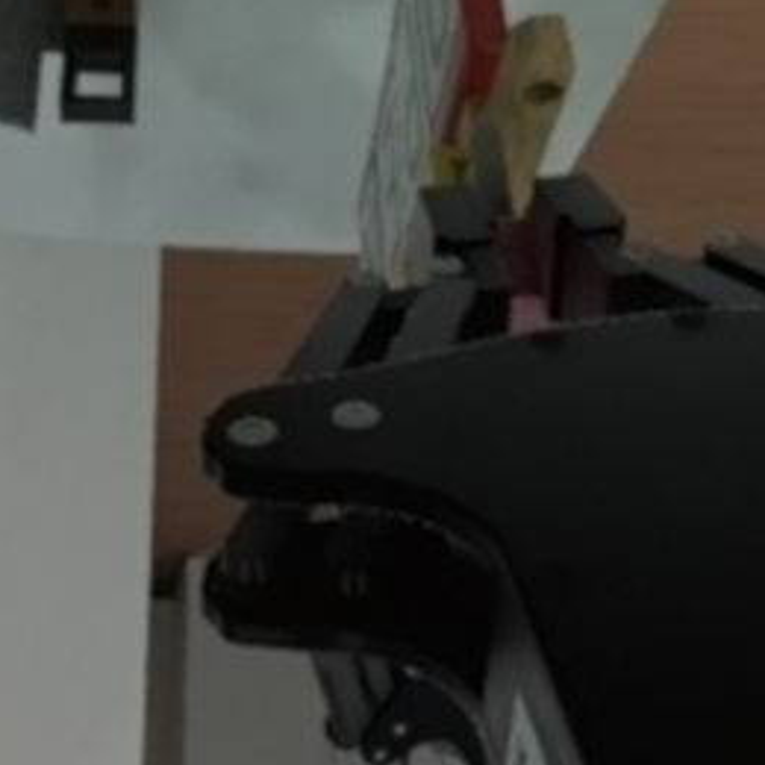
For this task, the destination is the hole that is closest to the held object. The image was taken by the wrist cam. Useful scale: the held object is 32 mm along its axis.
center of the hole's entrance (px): x=540, y=93
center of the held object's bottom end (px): x=482, y=116
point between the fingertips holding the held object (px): x=498, y=228
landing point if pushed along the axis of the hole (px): x=481, y=109
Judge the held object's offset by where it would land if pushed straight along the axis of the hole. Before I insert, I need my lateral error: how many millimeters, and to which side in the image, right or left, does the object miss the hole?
9 mm, left
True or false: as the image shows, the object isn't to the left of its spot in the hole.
False
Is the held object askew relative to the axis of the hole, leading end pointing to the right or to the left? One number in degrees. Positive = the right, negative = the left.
0
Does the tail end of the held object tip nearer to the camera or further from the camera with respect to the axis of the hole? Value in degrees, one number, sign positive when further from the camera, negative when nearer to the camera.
9
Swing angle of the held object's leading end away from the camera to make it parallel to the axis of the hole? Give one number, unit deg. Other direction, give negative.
9
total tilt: 9°
